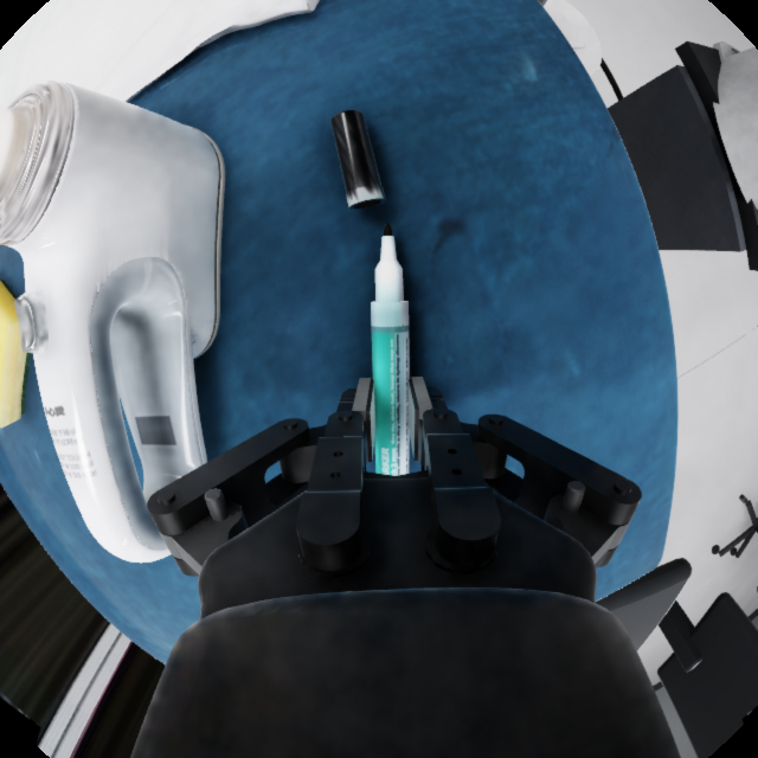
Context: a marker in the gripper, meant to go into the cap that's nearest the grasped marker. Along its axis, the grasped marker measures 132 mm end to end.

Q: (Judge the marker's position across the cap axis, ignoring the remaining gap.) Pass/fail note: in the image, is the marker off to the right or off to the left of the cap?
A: Off to the right
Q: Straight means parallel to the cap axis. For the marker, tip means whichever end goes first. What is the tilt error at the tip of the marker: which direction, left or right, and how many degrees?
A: Right, 11°
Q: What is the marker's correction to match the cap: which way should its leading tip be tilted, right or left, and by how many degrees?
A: Left, 11 degrees
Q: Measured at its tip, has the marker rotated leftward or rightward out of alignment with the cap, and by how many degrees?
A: Rightward, 11°
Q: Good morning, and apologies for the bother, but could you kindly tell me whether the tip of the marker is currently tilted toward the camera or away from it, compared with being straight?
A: Away
